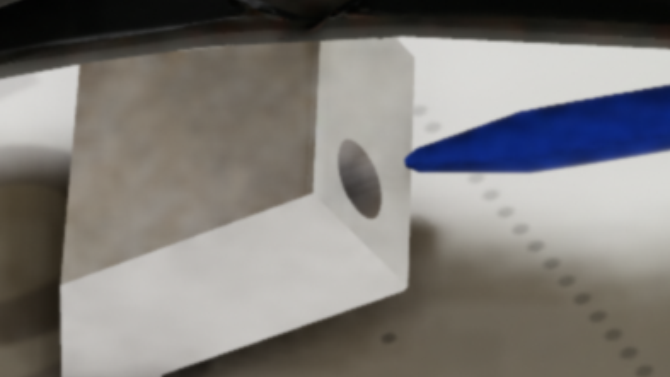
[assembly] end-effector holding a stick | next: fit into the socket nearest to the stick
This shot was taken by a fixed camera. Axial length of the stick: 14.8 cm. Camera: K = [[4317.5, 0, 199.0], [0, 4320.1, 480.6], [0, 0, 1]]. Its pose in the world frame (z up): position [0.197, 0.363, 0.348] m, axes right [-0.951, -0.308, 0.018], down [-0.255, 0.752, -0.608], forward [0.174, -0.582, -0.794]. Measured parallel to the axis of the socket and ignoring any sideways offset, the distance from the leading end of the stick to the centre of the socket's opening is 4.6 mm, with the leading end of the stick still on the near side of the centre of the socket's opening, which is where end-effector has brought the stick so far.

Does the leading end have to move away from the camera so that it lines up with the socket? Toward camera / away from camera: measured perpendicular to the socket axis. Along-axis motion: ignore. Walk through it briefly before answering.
Leading end at (406, 162), socket at (359, 179)
Gap along the axis ≈ 4.6 mm
Pushed straight in, it lands at (366, 177)
Its miss has a component of 7.4 px away from the camera
Scale that way ≈ 4.4 px/mm
Offset = 7.4 / 4.4 = 1.7 mm
Final answer: No
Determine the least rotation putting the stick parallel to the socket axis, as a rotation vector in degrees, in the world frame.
[-2, 13, 1]
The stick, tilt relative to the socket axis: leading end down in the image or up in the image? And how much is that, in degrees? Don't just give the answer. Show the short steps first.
Leading end at (406, 162)
20 mm back along its center line: (601, 129)
If it were straight, that would be at (583, 98)
The difference has a component of 35.4 px down in the image
At about 10.37 px/mm, that's 35.4 / 10.37 = 3.4 mm
Its tail end leans asin(3.4 / 20) = 10° that way, so its leading end points up in the image
Final answer: Up, 10 degrees
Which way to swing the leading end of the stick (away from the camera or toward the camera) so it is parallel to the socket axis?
Away
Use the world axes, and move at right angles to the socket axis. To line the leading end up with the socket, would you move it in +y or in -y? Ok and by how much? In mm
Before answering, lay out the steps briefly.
Move down in the image ≈ 0.0 mm, along [-0.55, 0.57, -0.61]
Move away from the camera ≈ -1.7 mm, along [-0.21, -0.80, -0.56]
y: 0.0 × 0.57 + -1.7 × -0.8 = 1.4 mm
Final answer: +y, 1.4 mm
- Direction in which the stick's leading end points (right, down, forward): [-0.93, 0.14, 0.34]
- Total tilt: 13 degrees
